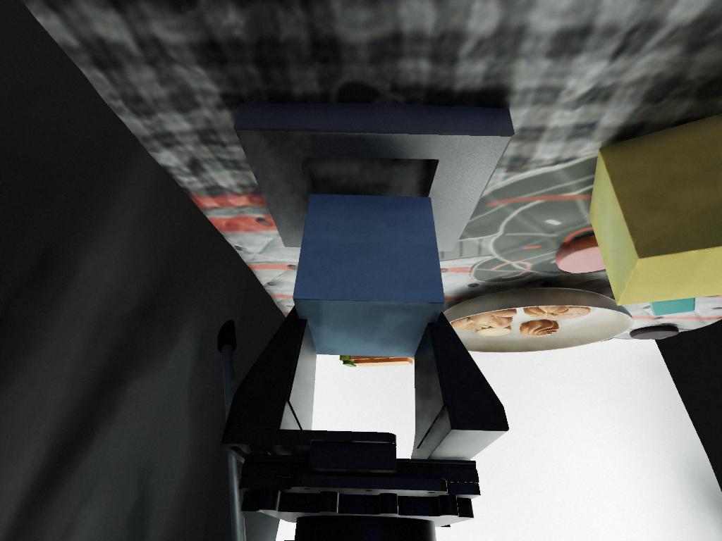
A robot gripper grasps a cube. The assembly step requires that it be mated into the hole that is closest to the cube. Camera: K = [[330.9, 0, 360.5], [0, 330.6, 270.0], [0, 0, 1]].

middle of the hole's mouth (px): [367, 201]
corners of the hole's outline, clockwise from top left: [299, 156], [439, 159], [417, 233], [316, 231]
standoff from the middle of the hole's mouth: 0.008 m
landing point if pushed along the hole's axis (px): [368, 224]
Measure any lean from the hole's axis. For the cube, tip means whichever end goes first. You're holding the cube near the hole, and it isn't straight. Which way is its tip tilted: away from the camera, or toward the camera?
away
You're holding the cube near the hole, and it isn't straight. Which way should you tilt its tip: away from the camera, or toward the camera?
toward
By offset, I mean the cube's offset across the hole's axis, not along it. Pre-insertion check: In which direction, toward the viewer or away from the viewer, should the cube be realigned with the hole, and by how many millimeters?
Toward the viewer, 21 mm
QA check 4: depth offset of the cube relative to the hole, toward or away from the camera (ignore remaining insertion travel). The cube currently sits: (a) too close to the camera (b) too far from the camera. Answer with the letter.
b
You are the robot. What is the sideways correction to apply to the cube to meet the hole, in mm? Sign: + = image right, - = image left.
-1 mm
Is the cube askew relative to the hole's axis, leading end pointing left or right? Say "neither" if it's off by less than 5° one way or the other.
neither
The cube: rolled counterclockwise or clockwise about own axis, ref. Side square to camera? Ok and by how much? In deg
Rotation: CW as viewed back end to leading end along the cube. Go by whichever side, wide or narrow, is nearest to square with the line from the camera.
1.2° clockwise
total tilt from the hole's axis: 9.8°
